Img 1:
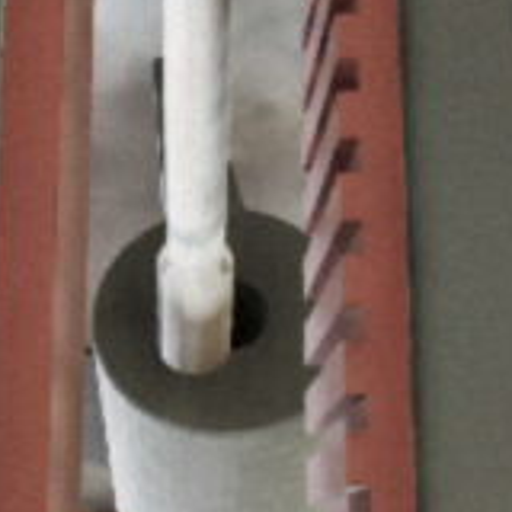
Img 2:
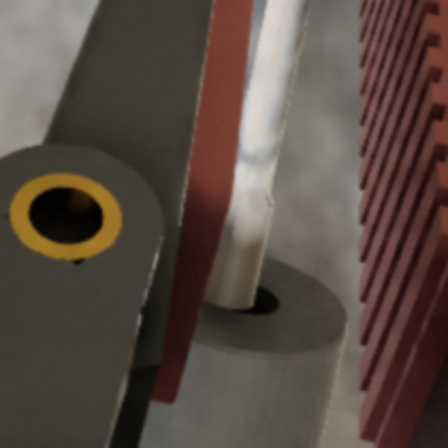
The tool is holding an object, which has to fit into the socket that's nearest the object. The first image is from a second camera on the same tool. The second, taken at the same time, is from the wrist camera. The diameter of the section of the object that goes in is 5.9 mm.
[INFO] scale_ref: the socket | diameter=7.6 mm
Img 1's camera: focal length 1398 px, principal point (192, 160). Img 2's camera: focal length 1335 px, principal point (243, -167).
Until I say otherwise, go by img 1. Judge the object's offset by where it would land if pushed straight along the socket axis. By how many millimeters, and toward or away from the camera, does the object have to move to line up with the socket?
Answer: 4.3 mm away from the camera.

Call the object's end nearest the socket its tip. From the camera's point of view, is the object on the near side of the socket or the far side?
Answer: The near side.

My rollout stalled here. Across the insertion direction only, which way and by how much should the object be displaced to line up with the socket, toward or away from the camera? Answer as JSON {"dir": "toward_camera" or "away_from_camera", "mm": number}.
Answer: {"dir": "away_from_camera", "mm": 4.3}

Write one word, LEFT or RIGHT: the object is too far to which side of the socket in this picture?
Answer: LEFT

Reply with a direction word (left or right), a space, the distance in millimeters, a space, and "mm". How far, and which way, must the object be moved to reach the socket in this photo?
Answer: right 2.6 mm

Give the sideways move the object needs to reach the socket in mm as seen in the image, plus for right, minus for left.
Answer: +2.6 mm

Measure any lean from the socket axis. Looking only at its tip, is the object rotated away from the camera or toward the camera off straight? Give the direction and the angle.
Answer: Toward the camera, 7°

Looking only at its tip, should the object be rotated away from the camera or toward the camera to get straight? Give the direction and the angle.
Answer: Away from the camera, 7°
